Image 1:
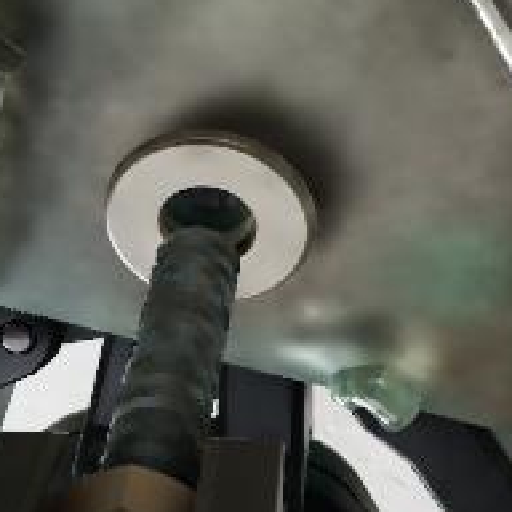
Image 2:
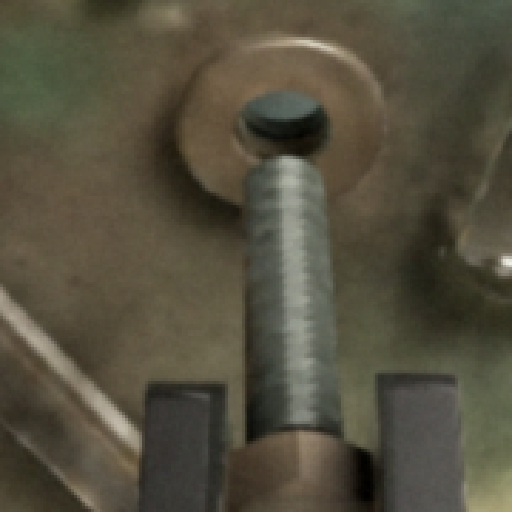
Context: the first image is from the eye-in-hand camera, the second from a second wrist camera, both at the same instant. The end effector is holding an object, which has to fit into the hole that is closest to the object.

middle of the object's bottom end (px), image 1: (199,257)
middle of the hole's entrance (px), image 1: (207,225)
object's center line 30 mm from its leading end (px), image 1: (154,452)
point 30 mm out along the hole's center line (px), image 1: (161,427)
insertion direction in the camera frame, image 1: [0.07, -0.48, 0.87]
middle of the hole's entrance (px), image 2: (281,131)
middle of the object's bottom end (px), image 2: (283,183)
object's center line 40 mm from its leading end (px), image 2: (296,482)
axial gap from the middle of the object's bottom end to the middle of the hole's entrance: 7.5 mm
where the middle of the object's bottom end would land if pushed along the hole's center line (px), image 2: (279,144)
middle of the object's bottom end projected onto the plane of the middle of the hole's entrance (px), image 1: (209,212)
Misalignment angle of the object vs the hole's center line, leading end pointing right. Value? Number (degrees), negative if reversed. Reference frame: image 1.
-0.1
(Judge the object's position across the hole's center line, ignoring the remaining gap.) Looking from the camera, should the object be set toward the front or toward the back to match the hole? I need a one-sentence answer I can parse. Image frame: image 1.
It should be set toward the back.
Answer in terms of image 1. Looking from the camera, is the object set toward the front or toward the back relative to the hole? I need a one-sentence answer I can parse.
It is set toward the front.
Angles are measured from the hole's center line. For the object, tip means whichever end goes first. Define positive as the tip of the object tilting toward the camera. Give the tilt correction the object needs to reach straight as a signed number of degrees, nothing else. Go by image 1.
5.3
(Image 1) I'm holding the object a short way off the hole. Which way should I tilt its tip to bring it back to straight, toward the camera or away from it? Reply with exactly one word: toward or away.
toward
